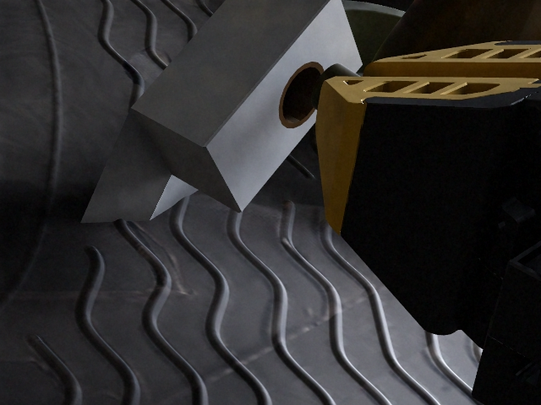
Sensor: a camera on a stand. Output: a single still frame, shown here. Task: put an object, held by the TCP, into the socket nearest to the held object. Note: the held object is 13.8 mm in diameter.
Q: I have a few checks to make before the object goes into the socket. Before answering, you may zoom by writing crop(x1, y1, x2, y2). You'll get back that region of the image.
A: crop(230, 20, 370, 160)
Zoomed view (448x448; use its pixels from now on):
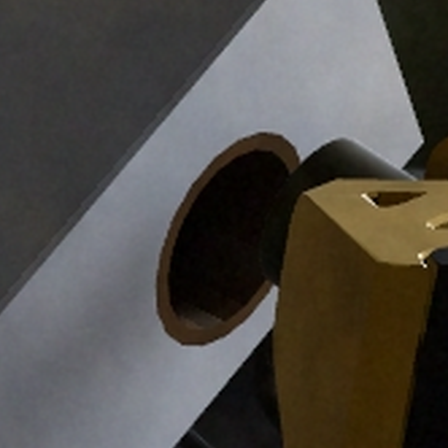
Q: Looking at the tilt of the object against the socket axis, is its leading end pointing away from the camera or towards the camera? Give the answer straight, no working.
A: Towards
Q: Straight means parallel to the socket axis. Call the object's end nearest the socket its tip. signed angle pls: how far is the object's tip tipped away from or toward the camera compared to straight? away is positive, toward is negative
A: -3.2°
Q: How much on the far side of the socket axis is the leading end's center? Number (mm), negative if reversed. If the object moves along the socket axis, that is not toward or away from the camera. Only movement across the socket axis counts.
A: 0
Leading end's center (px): (310, 210)
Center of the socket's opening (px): (231, 240)
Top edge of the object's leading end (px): (352, 137)
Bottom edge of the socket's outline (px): (188, 328)
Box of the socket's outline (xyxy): [168, 150, 292, 329]
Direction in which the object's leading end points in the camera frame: [-0.74, -0.49, 0.45]
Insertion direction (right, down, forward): [-0.75, -0.42, 0.51]
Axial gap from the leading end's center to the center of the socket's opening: 5 mm
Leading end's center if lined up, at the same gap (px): (280, 264)
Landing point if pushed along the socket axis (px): (260, 186)
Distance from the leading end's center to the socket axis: 5 mm
